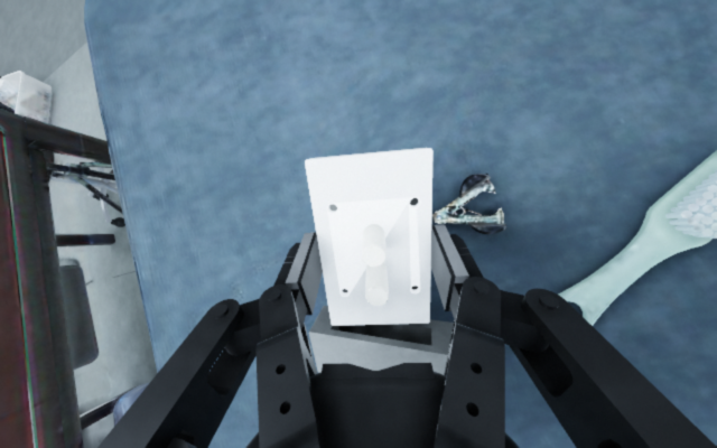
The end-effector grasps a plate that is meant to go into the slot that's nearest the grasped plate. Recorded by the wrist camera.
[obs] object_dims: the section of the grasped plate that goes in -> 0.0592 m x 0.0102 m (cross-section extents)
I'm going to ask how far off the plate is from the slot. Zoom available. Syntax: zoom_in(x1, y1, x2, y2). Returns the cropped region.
zoom_in(240, 90, 500, 350)
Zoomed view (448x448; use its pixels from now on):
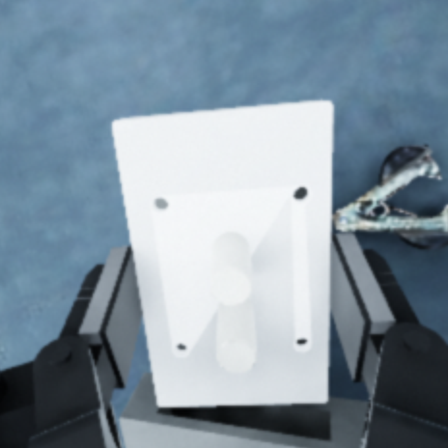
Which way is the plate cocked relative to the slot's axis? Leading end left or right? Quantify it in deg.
0°
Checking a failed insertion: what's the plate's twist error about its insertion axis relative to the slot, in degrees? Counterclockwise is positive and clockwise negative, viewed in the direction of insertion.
12°
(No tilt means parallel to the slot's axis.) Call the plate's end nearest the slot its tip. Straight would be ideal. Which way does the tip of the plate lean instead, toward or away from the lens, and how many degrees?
Toward the lens, 4°
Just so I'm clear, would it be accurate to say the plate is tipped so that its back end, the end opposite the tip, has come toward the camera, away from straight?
No
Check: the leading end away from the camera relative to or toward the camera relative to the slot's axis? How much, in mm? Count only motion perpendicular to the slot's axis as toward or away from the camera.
Away, 4 mm
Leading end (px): (240, 395)
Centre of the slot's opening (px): (242, 412)
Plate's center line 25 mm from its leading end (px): (236, 336)
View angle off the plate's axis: 48°
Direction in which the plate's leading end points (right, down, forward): [0.09, 0.94, 0.33]
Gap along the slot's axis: 4 mm
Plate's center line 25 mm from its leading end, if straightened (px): (237, 338)
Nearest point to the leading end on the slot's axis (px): (241, 403)
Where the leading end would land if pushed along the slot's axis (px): (241, 404)
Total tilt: 4°
